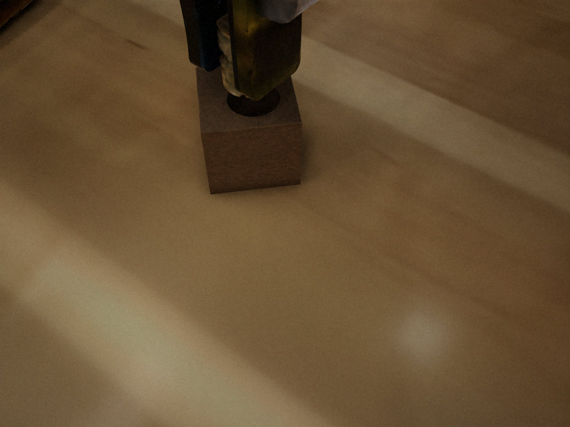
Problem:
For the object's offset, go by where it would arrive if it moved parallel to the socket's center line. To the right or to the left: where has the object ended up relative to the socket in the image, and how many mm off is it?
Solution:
To the left, 1.1 mm
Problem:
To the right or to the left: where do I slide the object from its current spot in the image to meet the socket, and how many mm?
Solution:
To the right, 1.1 mm
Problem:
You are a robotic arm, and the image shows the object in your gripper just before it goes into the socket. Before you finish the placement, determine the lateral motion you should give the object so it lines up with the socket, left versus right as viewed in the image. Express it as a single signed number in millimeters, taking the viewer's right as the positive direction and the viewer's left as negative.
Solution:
+1.1 mm
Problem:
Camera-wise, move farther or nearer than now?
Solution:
Farther
